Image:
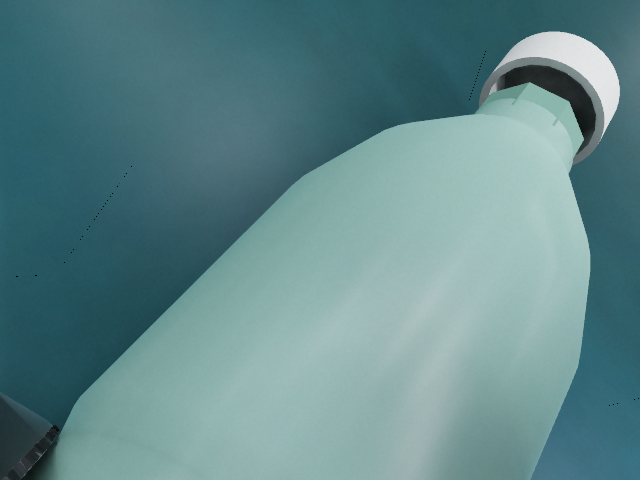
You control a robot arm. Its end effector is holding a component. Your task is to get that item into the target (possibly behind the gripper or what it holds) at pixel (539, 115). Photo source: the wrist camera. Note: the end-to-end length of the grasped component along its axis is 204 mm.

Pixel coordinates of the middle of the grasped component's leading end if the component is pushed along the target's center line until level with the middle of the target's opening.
(540, 114)

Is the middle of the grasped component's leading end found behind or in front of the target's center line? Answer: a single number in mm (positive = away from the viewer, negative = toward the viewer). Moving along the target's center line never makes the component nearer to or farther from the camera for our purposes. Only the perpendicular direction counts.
-1

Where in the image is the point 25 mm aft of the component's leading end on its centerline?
(489, 188)

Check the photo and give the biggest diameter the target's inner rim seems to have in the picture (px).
112

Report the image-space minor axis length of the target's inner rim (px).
94

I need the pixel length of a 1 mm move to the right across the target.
4.2

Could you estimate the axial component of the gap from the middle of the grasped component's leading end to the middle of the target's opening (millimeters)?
8

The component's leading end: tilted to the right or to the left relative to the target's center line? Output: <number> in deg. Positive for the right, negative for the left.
1

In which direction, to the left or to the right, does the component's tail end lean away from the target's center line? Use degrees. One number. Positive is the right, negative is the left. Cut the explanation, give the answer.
-1

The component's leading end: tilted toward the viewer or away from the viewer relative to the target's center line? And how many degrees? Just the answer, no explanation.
1° away

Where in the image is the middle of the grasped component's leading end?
(529, 131)
